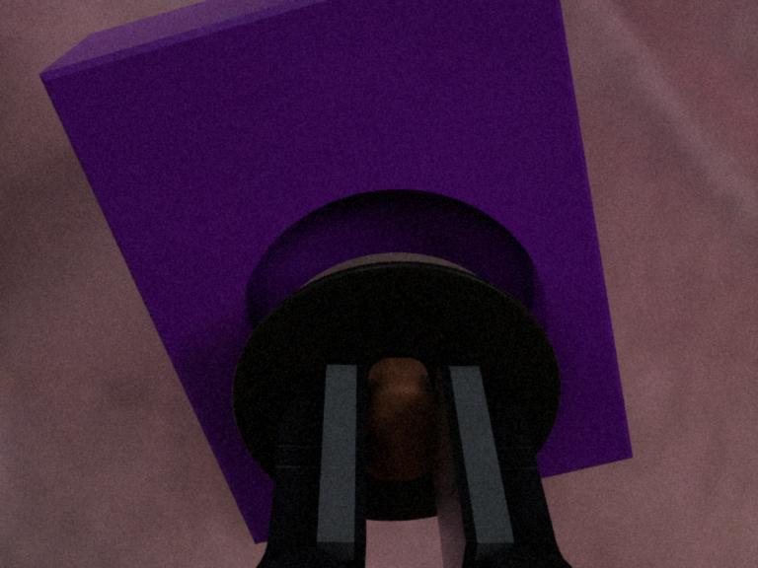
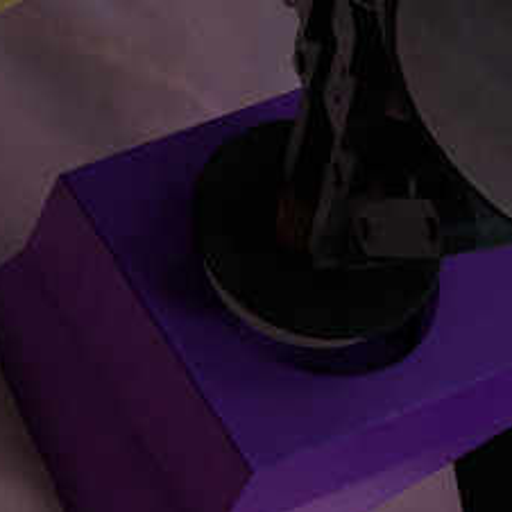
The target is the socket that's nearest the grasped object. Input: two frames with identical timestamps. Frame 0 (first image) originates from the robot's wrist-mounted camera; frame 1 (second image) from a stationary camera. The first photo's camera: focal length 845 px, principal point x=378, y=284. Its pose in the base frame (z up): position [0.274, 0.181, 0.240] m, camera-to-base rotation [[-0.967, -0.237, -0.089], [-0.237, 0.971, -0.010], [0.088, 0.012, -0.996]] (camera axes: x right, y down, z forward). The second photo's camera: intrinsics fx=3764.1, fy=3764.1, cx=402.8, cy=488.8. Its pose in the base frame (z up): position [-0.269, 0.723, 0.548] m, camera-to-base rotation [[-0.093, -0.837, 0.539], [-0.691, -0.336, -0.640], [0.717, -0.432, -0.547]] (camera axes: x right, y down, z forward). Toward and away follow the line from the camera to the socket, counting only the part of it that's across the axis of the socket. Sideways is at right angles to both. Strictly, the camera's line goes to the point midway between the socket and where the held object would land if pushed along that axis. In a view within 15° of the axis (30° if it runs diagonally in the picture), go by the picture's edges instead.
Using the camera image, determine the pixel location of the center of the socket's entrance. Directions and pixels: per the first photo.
x=394, y=333
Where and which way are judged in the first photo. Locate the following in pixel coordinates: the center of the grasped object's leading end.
x=394, y=361
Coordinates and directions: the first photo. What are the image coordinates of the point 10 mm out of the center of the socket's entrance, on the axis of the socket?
x=397, y=360
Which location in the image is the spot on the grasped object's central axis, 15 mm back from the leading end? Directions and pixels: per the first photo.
x=397, y=411
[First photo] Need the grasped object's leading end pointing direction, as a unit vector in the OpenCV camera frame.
[-0.03, -0.52, 0.85]
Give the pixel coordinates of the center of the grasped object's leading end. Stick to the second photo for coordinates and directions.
x=304, y=257
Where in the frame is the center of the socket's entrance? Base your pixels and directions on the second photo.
x=317, y=264
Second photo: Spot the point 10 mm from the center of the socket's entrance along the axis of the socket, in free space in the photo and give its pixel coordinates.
x=330, y=241
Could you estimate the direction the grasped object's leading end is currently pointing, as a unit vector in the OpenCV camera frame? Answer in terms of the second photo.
[-0.27, 0.48, 0.84]
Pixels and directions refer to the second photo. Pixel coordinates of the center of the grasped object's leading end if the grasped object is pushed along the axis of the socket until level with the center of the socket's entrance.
x=300, y=265
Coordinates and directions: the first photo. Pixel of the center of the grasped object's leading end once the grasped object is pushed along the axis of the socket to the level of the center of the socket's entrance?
x=393, y=351
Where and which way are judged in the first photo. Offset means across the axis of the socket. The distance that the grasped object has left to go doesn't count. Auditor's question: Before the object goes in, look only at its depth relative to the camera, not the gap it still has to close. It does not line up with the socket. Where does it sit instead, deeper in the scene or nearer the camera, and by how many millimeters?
Deeper in the scene, 4.3 mm
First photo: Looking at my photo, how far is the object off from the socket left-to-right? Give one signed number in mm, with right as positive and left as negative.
-0.6 mm
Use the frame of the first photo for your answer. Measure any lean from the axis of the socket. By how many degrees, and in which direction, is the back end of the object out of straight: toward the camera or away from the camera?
4°, away from the camera
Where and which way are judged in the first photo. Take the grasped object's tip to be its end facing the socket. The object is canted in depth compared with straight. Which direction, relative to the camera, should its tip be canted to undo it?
Away from the camera
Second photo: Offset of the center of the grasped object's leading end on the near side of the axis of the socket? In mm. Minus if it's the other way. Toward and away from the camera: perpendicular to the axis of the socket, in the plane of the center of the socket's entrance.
2.8
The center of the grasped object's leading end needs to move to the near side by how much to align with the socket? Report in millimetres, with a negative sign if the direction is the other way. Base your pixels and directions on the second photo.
-2.8
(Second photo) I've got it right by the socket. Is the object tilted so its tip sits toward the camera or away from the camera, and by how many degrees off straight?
Tip away from the camera, 2°
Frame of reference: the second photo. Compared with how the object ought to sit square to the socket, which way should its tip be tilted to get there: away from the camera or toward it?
Toward it
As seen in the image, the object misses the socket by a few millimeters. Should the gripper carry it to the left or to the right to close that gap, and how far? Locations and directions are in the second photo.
To the right, 3.3 mm
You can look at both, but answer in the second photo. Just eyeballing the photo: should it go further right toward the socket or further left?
It should go further right.
